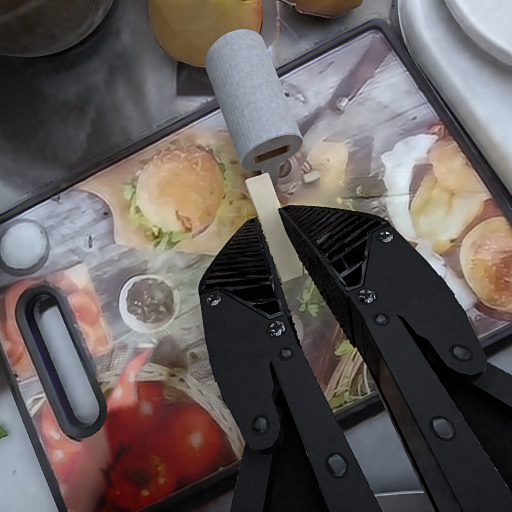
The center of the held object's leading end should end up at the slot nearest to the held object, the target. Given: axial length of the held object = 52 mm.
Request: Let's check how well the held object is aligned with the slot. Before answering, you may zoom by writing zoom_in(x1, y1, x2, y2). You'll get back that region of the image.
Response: zoom_in(180, 90, 350, 260)
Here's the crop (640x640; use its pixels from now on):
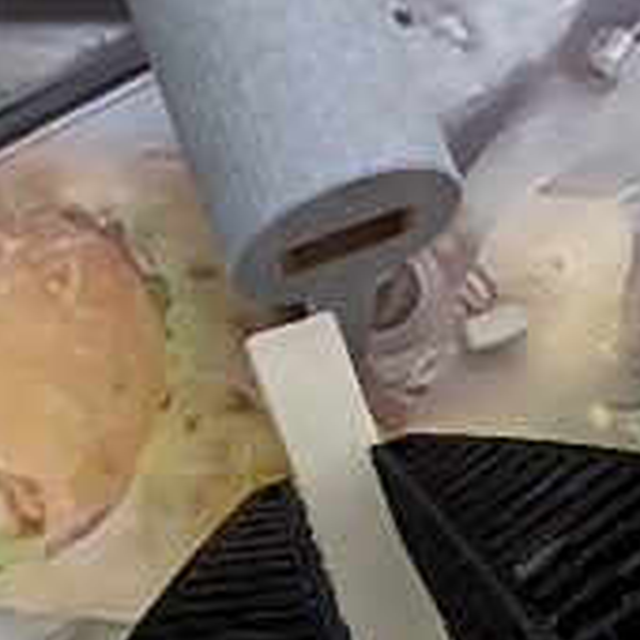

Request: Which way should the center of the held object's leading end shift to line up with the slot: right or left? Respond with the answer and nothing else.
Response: right

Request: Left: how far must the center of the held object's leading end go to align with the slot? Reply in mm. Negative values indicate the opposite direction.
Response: -10

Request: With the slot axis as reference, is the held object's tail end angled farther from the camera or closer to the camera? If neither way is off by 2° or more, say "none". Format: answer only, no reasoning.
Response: farther

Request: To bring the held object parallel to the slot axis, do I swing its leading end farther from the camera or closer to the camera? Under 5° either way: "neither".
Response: farther

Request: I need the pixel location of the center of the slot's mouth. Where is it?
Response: (347, 241)

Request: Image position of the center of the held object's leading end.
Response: (286, 324)

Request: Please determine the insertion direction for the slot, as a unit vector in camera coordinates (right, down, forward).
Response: [-0.34, -0.93, 0.12]

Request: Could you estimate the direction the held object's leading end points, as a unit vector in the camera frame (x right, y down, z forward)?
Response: [-0.34, -0.92, -0.18]

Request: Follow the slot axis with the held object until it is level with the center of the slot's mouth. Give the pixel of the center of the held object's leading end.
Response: (269, 279)

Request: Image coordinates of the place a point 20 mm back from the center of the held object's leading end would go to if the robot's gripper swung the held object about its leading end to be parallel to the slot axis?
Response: (342, 473)
